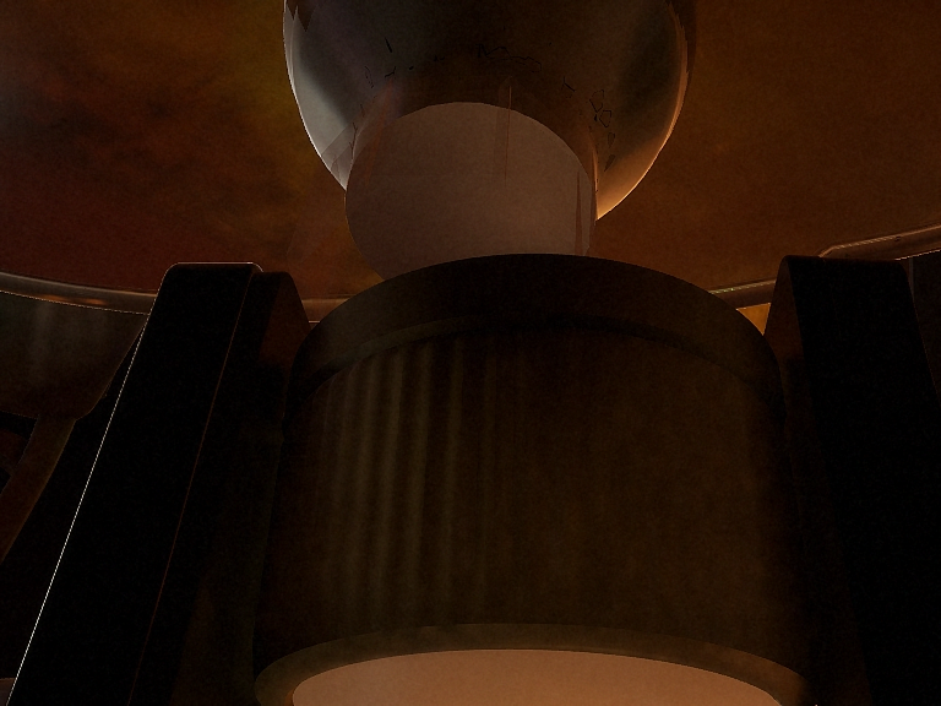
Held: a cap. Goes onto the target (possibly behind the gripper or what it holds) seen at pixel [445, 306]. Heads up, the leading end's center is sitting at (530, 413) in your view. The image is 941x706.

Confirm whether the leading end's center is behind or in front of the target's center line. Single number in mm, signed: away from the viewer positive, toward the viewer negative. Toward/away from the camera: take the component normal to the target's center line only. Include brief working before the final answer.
Leading end at (530, 413), target at (445, 306)
Gap along the axis ≈ 17.3 mm
Pushed straight on, it lands at (534, 260)
Its miss has a component of 53.6 px toward the viewer
Scale that way ≈ 9.23 px/mm
Offset = 53.6 / 9.23 = 5.8 mm
Final answer: -5.8
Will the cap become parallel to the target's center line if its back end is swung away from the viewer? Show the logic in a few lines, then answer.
If it were straight, the cap would be seen about 47° from end-on
It's seen about 59° from end-on
Its back end leans 59 - 47 = 12° away from the viewer, so its leading end points toward the viewer
Final answer: No
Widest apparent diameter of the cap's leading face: 491 px
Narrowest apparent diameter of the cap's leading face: 262 px
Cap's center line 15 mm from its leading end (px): (529, 631)
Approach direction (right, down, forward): [0.07, -0.68, 0.73]
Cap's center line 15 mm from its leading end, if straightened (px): (525, 607)
